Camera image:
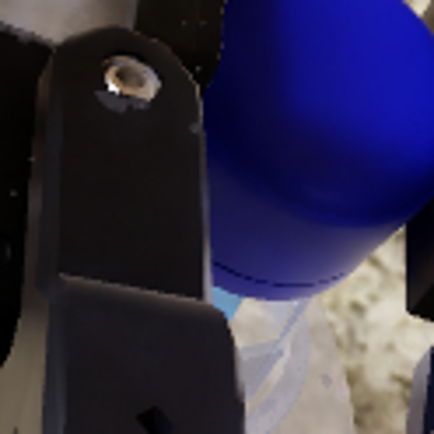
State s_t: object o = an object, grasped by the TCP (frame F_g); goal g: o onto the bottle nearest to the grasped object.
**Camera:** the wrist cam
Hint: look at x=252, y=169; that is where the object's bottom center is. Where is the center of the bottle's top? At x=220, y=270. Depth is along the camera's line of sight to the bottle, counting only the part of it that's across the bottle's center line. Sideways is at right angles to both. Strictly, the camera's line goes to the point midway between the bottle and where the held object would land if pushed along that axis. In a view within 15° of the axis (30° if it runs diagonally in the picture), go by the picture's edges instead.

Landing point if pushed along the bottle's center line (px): x=201, y=272
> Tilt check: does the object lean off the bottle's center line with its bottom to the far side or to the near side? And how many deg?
Near side, 4°
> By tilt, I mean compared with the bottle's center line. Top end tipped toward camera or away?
away
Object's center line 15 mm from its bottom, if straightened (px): x=290, y=94
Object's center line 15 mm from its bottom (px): x=312, y=96
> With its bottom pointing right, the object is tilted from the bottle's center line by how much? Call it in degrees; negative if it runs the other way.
-7
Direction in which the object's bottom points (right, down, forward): [-0.38, 0.53, 0.76]
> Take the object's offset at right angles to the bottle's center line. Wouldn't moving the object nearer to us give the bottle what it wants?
No
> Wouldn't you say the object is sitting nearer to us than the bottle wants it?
Yes
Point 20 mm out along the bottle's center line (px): x=261, y=192
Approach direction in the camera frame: [-0.24, 0.54, 0.80]
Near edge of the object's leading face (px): x=197, y=279
